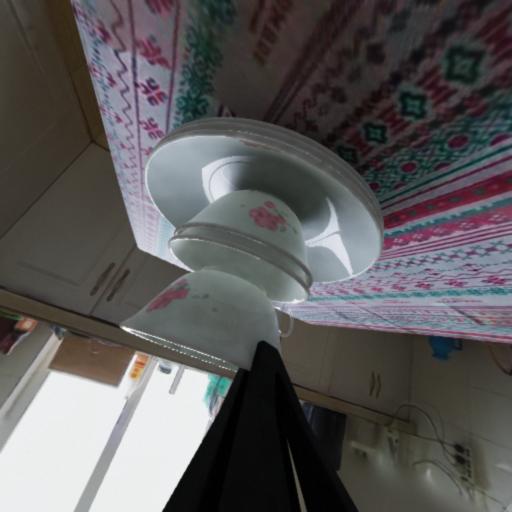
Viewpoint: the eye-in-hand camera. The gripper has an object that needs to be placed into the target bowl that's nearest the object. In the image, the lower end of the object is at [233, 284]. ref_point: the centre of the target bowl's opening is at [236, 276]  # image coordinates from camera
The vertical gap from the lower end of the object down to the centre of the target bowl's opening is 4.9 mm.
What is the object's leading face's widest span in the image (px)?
70 px
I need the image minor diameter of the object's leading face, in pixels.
26 px
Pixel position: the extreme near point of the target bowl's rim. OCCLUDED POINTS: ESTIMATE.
[246, 253]
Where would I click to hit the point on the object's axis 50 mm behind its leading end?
[206, 351]
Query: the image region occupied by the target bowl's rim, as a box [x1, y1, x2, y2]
[170, 240, 303, 301]
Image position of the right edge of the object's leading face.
[265, 296]
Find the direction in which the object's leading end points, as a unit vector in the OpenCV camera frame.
[0.29, -0.81, 0.51]
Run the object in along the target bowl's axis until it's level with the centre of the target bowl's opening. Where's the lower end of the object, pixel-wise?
[235, 278]
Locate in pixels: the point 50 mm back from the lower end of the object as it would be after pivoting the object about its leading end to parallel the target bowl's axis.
[207, 351]
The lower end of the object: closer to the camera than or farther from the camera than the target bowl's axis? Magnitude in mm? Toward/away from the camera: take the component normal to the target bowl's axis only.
Hard to tell from this view: somewhere between 0.0 mm and 13.0 mm farther. A closer look or another angle would help.
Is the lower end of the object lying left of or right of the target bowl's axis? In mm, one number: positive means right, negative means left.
-0.6
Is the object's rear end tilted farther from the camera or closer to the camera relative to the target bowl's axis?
Closer
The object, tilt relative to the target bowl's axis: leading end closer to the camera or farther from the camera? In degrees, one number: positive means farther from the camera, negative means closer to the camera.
8.6
